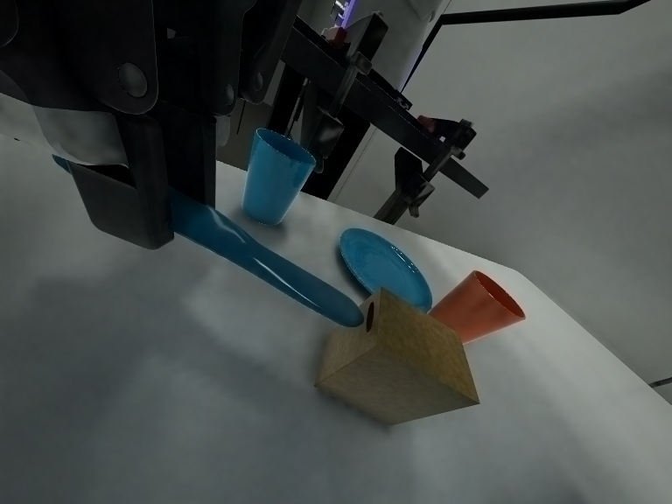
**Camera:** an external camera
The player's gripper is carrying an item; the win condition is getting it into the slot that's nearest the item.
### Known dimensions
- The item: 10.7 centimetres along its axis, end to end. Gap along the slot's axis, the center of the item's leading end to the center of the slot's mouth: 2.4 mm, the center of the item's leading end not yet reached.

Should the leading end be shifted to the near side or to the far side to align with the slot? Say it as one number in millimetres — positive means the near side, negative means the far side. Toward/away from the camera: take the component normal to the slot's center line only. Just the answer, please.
-1.1
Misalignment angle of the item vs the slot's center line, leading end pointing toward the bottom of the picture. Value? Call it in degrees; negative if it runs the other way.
0
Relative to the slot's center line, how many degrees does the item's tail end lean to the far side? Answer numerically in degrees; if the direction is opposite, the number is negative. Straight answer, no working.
0
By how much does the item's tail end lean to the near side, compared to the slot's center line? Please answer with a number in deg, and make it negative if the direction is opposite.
0
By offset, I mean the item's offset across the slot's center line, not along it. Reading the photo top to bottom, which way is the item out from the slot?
Toward the bottom
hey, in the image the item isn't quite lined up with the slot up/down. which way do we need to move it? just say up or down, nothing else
up
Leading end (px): (362, 320)
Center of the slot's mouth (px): (370, 316)
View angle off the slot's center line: 66 deg
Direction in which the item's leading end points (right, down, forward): [0.84, 0.52, 0.11]
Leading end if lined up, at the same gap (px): (365, 313)
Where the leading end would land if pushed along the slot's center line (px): (367, 323)
